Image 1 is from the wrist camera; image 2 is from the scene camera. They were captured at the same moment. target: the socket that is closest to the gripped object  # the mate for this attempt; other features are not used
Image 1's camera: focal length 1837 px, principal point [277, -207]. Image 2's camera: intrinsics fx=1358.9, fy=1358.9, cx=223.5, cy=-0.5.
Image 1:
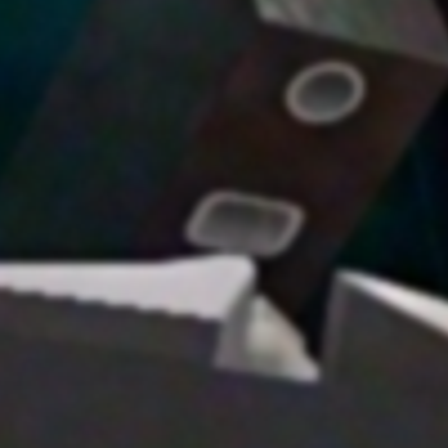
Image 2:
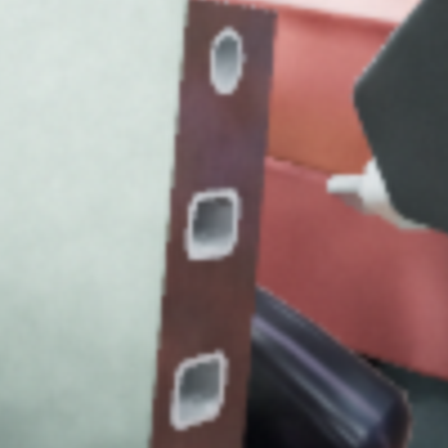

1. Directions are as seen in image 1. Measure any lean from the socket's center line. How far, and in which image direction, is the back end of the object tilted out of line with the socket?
10° to the left

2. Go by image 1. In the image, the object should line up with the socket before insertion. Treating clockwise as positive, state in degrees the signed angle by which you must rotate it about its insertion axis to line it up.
-25°

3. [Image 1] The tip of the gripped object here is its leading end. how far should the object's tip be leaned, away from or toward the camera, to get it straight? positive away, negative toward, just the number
-18°

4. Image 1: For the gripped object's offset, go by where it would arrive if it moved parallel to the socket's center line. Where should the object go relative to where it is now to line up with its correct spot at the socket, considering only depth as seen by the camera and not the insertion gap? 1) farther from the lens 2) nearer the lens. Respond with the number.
1

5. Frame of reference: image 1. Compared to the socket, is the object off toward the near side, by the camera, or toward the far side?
Toward the near side, 6.3 mm.
